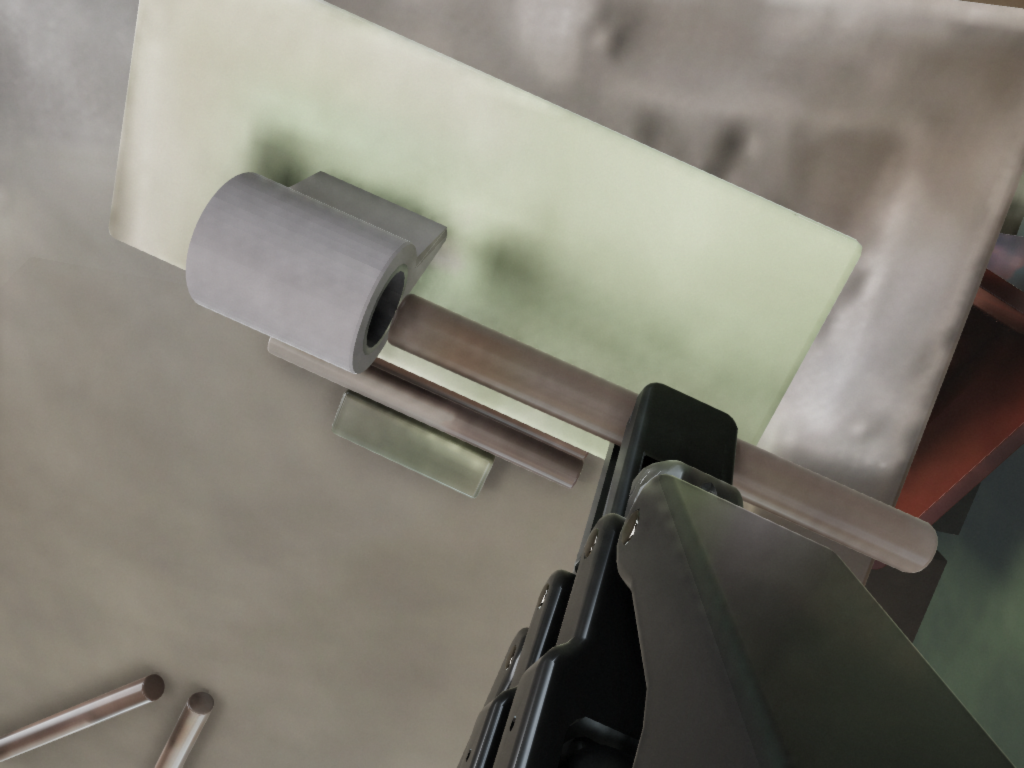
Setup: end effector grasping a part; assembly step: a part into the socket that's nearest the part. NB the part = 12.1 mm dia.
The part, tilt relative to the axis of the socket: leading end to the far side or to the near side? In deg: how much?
1° to the near side
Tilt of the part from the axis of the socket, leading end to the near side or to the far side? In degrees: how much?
1° to the near side
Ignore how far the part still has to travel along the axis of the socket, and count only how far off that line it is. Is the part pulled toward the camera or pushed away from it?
pushed
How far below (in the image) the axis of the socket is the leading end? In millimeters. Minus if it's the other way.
+0.4
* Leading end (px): x=398, y=317
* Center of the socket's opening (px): x=386, y=309
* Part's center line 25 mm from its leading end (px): x=503, y=364
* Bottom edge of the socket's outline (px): x=369, y=348
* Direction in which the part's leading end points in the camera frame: [-0.91, -0.41, -0.02]
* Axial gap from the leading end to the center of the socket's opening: 2.5 mm
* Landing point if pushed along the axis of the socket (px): x=387, y=312
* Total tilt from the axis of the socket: 1°
